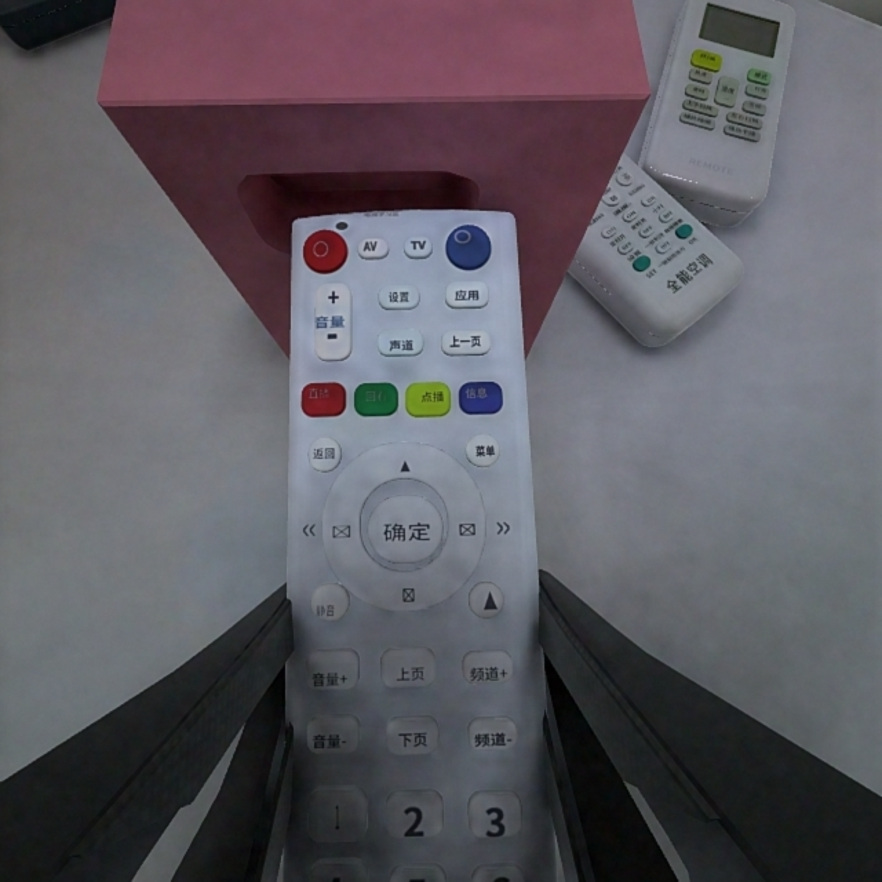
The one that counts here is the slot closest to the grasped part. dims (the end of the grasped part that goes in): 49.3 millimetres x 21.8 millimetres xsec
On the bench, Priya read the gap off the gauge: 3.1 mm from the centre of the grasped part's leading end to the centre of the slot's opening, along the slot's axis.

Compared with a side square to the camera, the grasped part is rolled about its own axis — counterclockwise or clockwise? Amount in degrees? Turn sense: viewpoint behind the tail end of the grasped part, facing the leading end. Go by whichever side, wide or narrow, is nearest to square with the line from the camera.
counterclockwise, 4°
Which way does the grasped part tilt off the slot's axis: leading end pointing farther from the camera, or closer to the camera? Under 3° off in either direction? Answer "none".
closer
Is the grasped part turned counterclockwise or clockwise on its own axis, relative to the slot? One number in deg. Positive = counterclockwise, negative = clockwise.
+1
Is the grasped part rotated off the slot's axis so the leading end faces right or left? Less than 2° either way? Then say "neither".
neither
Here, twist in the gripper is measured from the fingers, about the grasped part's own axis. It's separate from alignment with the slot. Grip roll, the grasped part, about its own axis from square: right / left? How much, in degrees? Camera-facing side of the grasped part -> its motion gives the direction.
left, 2°
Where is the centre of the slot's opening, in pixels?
x=363, y=217
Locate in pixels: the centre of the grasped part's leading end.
x=405, y=228
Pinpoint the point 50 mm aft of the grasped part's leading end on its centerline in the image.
x=410, y=440
